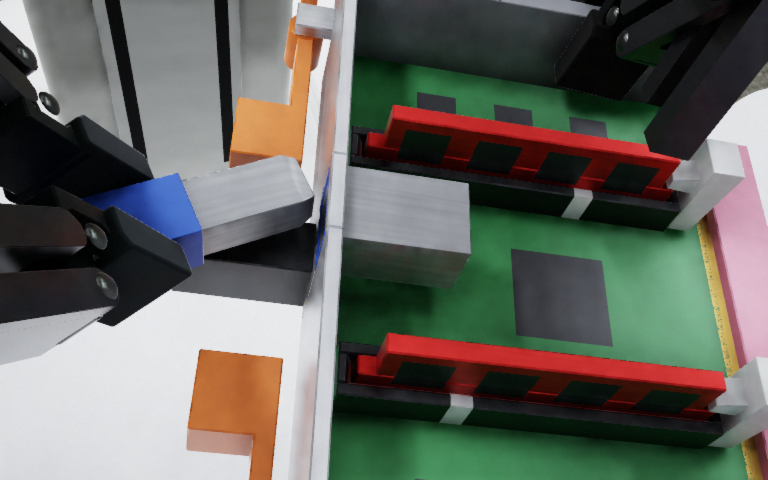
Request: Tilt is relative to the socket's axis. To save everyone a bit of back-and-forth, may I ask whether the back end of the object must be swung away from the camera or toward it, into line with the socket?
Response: Away

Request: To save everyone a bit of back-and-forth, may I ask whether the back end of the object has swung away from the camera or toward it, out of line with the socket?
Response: Toward

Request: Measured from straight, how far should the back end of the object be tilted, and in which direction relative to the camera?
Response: 14°, away from the camera

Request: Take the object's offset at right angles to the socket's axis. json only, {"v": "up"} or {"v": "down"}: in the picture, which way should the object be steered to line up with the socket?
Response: {"v": "down"}

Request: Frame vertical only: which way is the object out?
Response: Toward the top

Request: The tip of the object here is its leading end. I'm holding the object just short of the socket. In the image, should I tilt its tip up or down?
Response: Down

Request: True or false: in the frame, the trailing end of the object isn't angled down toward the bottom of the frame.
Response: False

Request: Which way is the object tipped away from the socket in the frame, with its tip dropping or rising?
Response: rising
